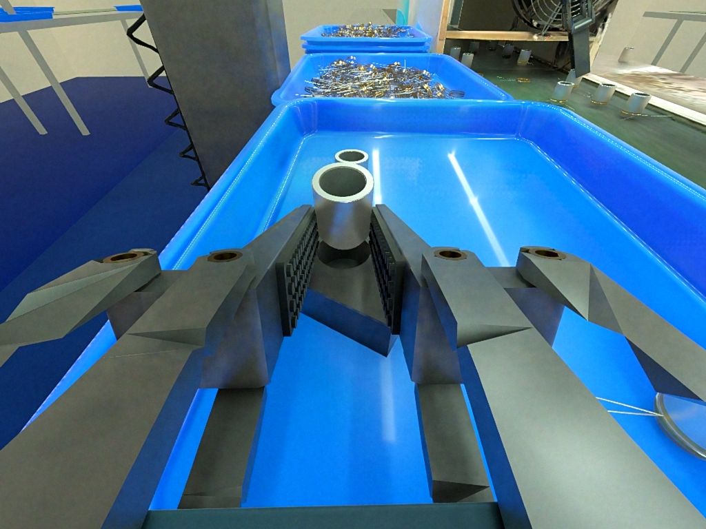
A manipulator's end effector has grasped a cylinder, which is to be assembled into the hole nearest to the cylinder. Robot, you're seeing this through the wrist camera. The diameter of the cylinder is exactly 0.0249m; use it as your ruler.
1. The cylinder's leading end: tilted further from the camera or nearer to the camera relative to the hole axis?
further
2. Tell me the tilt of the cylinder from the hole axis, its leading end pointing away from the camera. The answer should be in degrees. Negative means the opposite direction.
11
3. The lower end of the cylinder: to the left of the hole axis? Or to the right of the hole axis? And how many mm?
right, 0.4 mm
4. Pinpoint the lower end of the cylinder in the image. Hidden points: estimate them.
[344, 233]
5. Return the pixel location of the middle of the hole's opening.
[343, 250]
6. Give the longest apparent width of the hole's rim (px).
54 px
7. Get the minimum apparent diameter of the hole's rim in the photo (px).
35 px
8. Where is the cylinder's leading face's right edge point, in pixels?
[365, 232]
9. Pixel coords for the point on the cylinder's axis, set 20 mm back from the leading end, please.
[343, 201]
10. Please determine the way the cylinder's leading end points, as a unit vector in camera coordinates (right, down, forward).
[-0.01, 0.58, 0.81]
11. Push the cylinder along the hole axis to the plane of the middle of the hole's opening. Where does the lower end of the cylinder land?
[344, 249]
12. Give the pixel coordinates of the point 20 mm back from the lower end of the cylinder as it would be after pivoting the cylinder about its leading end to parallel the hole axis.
[343, 196]
